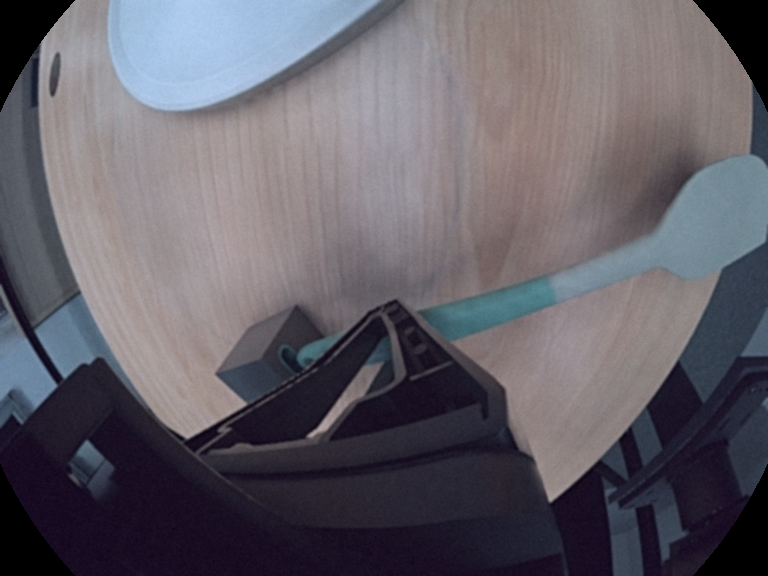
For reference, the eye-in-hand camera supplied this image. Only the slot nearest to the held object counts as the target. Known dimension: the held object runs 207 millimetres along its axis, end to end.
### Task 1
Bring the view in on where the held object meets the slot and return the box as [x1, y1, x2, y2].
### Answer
[240, 270, 410, 440]
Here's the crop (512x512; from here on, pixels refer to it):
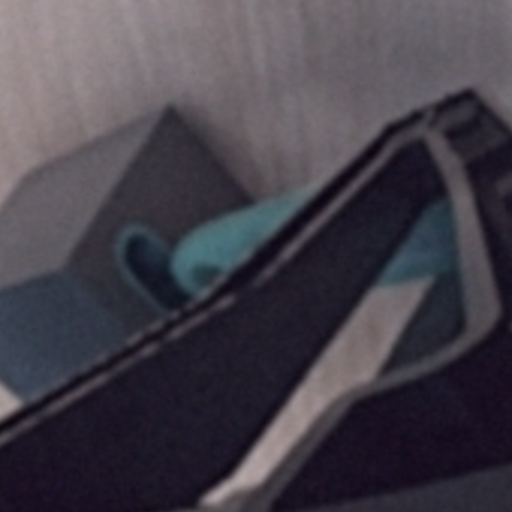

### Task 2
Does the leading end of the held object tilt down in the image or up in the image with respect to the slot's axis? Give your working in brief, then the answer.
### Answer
Leading end at [185, 278]
30 mm back along its center line: [341, 238]
If it were straight, that would be at [341, 232]
The difference has a component of 6.2 px down in the image
At about 7.78 px/mm, that's 6.2 / 7.78 = 0.8 mm
Its back end leans asin(0.8 / 30) = 2° that way, so its leading end points up in the image
Final answer: Up

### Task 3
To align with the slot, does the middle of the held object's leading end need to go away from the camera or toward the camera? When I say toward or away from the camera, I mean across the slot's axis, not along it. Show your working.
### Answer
Leading end at [185, 278], slot at [165, 281]
Gap along the axis ≈ 2.0 mm
Pushed straight in, it lands at [176, 280]
Its miss has a component of 10.8 px away from the camera
Scale that way ≈ 4.82 px/mm
Offset = 10.8 / 4.82 = 2.2 mm
Final answer: Toward

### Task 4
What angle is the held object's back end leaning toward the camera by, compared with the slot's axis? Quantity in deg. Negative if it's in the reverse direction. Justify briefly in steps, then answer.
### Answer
If it were straight, the held object would be seen about 44° from end-on
It's seen about 43° from end-on
Its back end leans 44 - 43 = 1° toward the camera, so its leading end points away from the camera
Final answer: 1
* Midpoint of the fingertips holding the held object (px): [475, 190]
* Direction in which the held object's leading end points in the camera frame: [-0.83, 0.32, 0.45]
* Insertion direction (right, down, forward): [-0.83, 0.35, 0.44]
